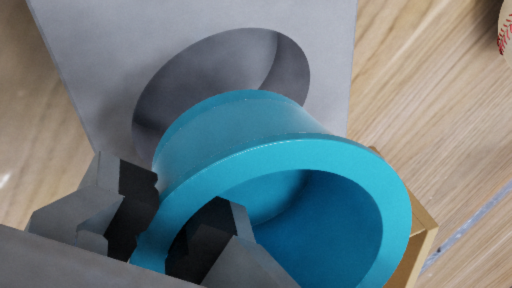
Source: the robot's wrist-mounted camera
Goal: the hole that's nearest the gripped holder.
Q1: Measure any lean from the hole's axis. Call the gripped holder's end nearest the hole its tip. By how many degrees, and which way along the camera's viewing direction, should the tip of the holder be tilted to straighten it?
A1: 15.5° toward the camera
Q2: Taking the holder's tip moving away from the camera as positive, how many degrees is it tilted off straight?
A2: 15.5°
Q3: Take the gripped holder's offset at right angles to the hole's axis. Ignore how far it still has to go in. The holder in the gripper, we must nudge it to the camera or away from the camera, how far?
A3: To the camera, 0.9 mm.
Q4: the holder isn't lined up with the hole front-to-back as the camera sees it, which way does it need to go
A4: forward, toward the camera
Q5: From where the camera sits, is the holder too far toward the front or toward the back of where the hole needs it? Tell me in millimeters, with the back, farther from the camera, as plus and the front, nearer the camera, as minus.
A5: +0.9 mm
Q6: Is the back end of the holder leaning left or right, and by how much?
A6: Left, 5.0°
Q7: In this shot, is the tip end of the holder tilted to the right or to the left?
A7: It's tilted to the right.
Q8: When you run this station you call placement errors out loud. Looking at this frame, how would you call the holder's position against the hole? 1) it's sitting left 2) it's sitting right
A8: 1
